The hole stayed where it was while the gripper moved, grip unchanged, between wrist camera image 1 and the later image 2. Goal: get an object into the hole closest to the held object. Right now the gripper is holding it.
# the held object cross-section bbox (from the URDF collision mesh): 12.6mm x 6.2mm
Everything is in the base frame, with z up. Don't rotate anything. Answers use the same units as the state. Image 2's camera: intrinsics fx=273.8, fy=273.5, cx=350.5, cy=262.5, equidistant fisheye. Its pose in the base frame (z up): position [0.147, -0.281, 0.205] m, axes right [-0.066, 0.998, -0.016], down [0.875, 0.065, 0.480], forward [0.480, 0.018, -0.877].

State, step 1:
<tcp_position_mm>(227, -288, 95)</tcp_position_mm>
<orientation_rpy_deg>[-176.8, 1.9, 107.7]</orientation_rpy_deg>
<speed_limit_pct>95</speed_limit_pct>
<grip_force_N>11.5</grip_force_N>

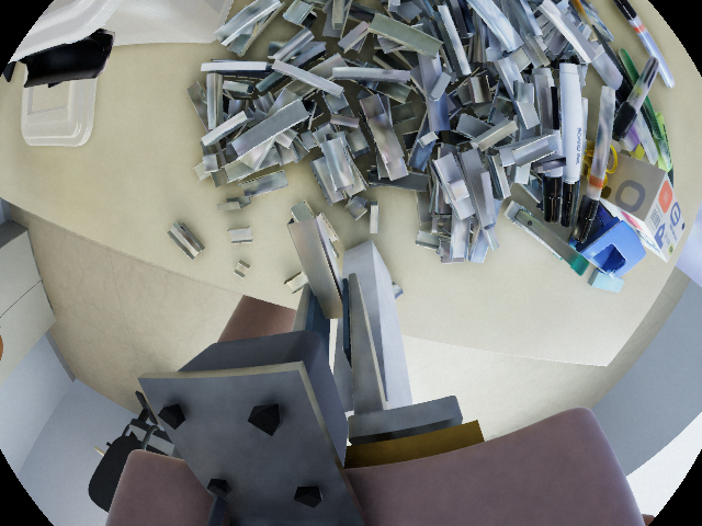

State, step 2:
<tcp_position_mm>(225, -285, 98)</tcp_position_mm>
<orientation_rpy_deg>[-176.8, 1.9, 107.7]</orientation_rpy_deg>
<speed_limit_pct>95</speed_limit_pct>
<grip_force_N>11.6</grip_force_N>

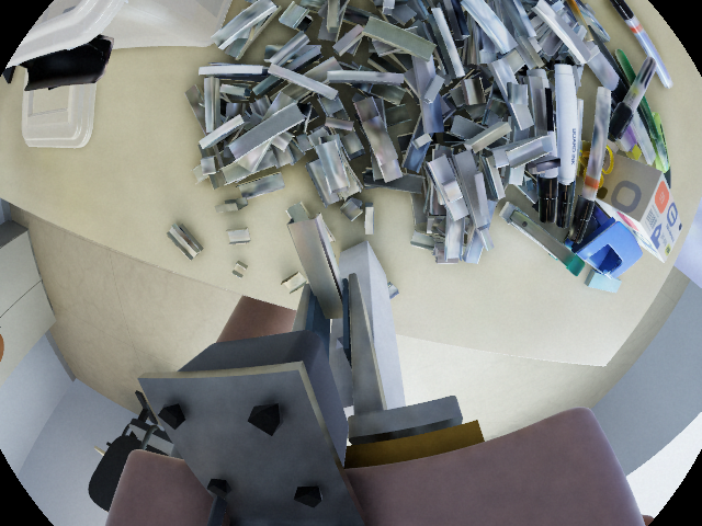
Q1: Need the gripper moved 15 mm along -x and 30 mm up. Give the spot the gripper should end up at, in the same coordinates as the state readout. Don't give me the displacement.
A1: (210, -285, 128)
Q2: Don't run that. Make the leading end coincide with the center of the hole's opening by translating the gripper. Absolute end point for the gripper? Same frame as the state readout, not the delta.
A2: (240, -279, 99)
